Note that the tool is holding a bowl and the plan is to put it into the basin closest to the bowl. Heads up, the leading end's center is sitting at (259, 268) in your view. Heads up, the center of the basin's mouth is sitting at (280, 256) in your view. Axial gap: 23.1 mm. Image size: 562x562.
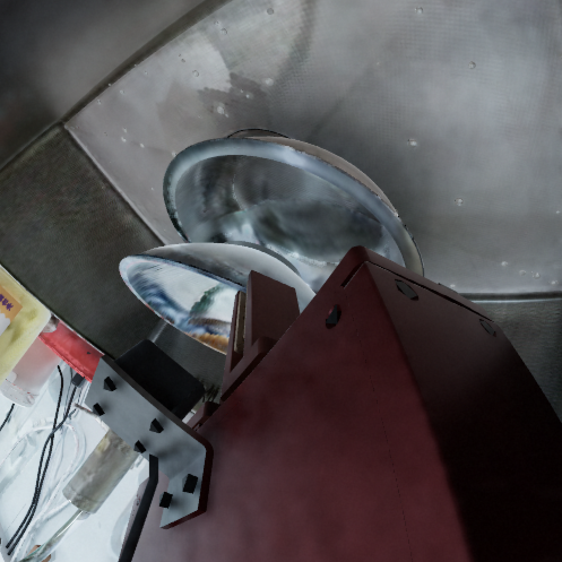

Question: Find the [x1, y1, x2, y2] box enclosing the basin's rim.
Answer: [174, 154, 406, 322]
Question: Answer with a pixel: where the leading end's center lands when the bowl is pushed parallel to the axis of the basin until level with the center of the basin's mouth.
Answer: (272, 244)
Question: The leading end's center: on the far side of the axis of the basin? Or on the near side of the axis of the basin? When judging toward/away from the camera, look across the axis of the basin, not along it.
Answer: Near side
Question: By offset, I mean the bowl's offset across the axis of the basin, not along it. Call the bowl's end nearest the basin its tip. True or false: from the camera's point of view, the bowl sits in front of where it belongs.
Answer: True
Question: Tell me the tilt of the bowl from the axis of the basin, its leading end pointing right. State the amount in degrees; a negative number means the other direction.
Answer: -5
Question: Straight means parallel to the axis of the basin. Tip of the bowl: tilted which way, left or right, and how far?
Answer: 5° to the left
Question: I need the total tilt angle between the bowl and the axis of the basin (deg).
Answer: 5
